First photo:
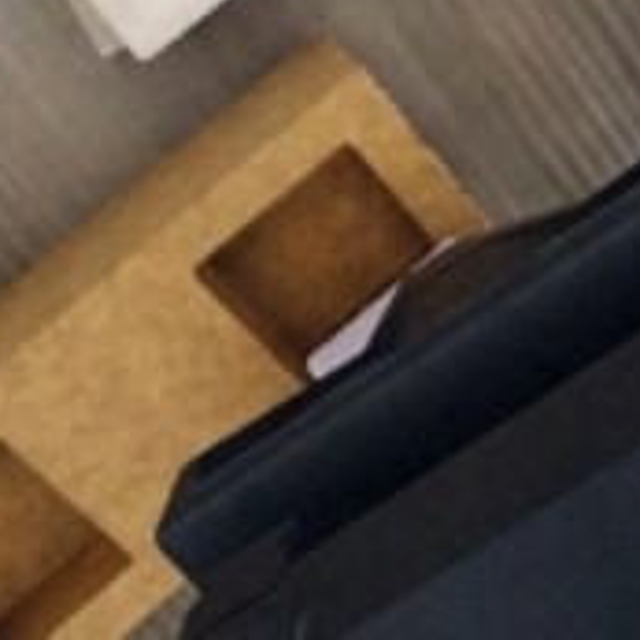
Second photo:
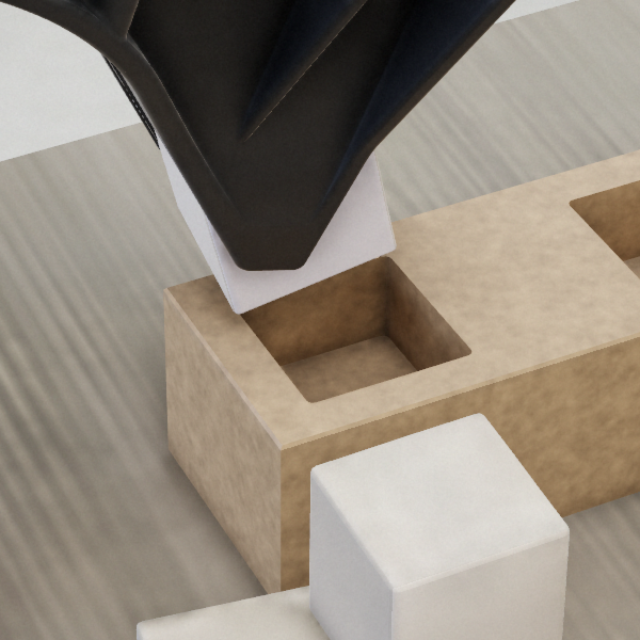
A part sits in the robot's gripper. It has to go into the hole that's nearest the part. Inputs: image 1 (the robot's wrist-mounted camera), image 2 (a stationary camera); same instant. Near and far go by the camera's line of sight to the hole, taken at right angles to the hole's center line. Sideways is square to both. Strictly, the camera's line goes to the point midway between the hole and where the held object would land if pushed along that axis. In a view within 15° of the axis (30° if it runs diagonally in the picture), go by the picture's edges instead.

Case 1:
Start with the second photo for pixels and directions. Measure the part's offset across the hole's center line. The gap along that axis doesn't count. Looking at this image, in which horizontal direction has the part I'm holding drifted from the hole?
To the left.

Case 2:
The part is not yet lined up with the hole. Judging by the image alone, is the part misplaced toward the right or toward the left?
Toward the left

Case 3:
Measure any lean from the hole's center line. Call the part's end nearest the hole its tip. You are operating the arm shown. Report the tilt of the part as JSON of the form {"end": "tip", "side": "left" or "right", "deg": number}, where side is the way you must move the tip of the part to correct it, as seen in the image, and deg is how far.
{"end": "tip", "side": "left", "deg": 10}

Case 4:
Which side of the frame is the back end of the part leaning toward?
Left

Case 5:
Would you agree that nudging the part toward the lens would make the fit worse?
No

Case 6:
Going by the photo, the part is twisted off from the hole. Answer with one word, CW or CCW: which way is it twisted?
CW

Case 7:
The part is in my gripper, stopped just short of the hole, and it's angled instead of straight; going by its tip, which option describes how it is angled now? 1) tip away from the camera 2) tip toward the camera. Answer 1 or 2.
1

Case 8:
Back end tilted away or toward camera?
toward

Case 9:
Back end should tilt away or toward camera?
away
